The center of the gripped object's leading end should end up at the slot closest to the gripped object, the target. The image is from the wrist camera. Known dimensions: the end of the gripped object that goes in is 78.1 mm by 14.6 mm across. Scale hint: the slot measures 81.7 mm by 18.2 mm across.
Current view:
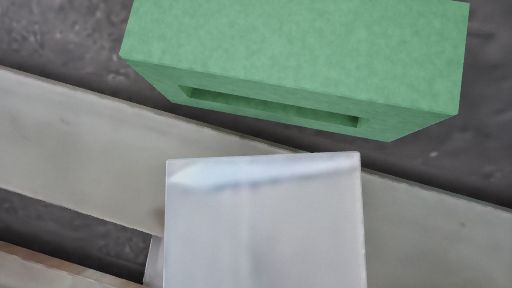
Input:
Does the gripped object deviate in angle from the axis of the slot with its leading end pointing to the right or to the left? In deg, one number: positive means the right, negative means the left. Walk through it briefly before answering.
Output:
Leading end at [262, 155]
50 mm back along its center line: [265, 279]
If it were straight, that would be at [238, 276]
The difference has a component of 27.1 px to the right
At about 2.5 px/mm, that's 27.1 / 2.5 = 10.8 mm
Its rear end leans asin(10.8 / 50) = 12° that way, so its leading end points to the left
So: -12

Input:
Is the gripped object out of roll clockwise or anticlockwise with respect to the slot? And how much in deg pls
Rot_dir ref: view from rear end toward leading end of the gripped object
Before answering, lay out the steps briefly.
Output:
Across its leading end, its midline runs from [172, 157] to [355, 152]
Matched to the slot, that would run from [172, 157] to [355, 152]
So it's rolled about 0°
So: 0°

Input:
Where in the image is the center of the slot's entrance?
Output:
[271, 107]

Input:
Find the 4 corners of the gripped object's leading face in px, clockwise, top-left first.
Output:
[167, 155], [360, 150], [350, 154], [178, 159]

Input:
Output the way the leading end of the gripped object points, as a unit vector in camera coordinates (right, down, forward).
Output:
[-0.02, -0.99, 0.14]

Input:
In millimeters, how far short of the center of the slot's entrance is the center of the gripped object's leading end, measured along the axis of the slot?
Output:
21.9 mm

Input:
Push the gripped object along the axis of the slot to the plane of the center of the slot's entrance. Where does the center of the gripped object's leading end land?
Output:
[272, 106]
